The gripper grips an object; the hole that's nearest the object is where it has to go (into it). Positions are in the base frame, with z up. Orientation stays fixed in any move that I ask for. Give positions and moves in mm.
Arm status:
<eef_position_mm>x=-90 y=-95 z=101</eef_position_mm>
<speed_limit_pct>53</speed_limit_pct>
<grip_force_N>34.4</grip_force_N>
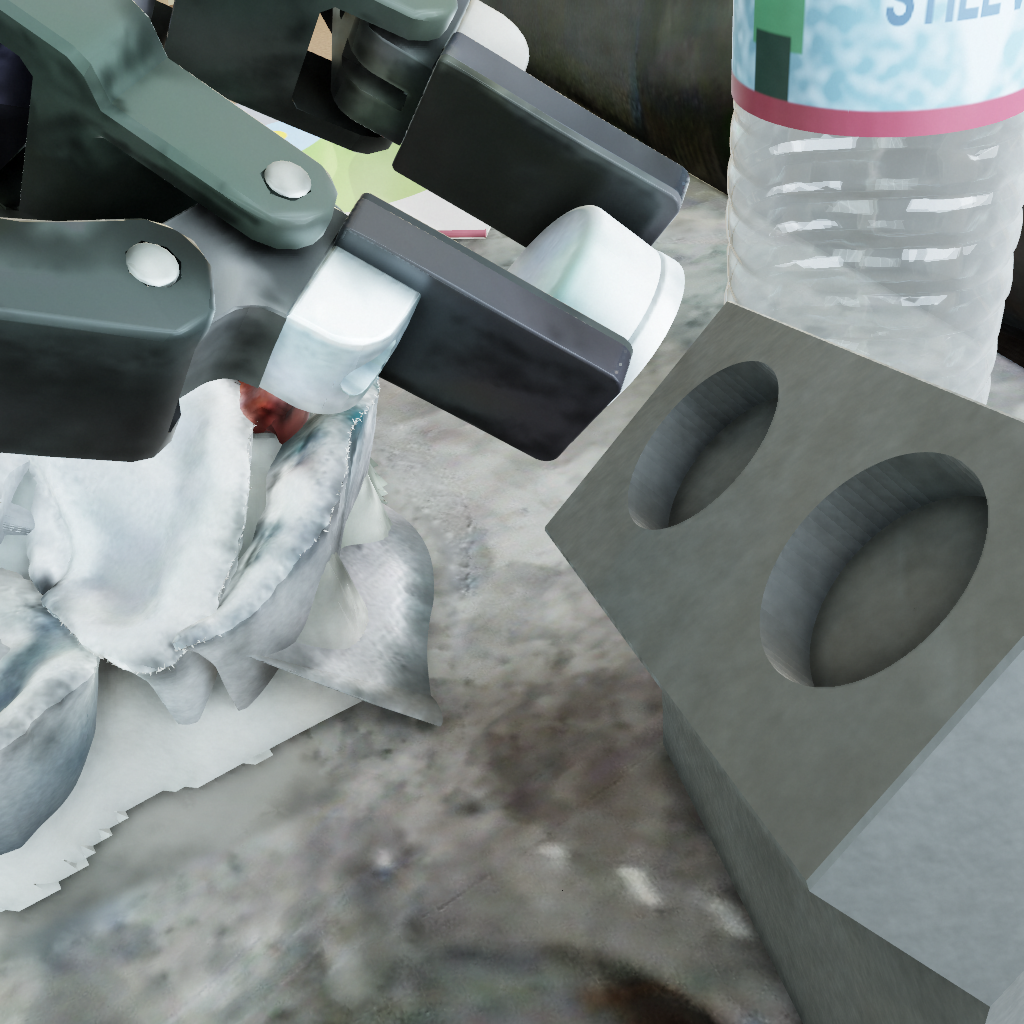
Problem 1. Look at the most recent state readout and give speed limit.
53%

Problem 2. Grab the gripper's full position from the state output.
x=-90 y=-95 z=101
